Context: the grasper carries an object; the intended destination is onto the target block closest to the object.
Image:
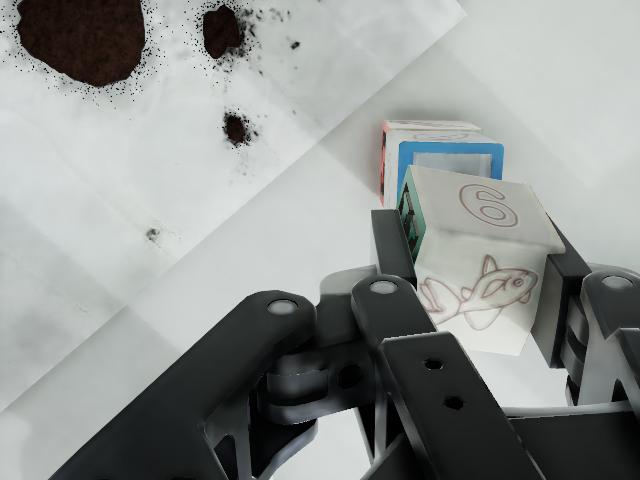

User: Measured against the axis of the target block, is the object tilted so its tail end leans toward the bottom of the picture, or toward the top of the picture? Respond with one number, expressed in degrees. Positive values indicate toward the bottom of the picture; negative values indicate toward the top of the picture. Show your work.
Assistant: Leading end at (451, 225)
20 mm back along its center line: (467, 271)
If it were straight, that would be at (469, 247)
The difference has a component of 24.9 px toward the bottom of the picture
At about 4.3 px/mm, that's 24.9 / 4.3 = 5.8 mm
Its tail end leans asin(5.8 / 20) = 17° that way, so its leading end points toward the top of the picture
=> 17

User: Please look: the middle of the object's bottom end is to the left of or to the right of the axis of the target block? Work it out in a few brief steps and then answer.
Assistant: Leading end at (451, 225), target block at (449, 193)
Gap along the axis ≈ 26.5 mm
Pushed straight on, it lands at (433, 203)
Its miss has a component of 15.1 px to the left
Scale that way ≈ 3.5 px/mm
Offset = 15.1 / 3.5 = 4.3 mm
=> left

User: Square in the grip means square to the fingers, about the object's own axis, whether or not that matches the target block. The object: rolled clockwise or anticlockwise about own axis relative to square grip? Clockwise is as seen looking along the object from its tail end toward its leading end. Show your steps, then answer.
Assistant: Across its leading end, its midline runs from (393, 216) to (508, 234)
Square in the fingers, that would run from (391, 227) to (511, 224)
So it's rolled about 12° clockwise
=> clockwise

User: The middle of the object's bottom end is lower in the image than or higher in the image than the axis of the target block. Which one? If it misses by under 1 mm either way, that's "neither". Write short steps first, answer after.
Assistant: Leading end at (451, 225), target block at (449, 193)
Gap along the axis ≈ 26.5 mm
Pushed straight on, it lands at (433, 203)
Its miss has a component of 9.4 px toward the bottom of the picture
Scale that way ≈ 3.44 px/mm
Offset = 9.4 / 3.44 = 2.7 mm
=> lower

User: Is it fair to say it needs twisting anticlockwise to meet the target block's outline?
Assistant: Yes

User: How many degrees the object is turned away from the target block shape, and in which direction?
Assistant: 9° clockwise

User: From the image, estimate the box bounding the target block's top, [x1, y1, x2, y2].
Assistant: [394, 141, 506, 244]

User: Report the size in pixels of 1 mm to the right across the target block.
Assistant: 3.5

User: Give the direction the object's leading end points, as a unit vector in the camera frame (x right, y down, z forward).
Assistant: [-0.02, -0.53, 0.85]

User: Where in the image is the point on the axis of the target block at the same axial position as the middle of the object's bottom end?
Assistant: (469, 214)

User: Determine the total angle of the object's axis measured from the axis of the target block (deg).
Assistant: 17 degrees
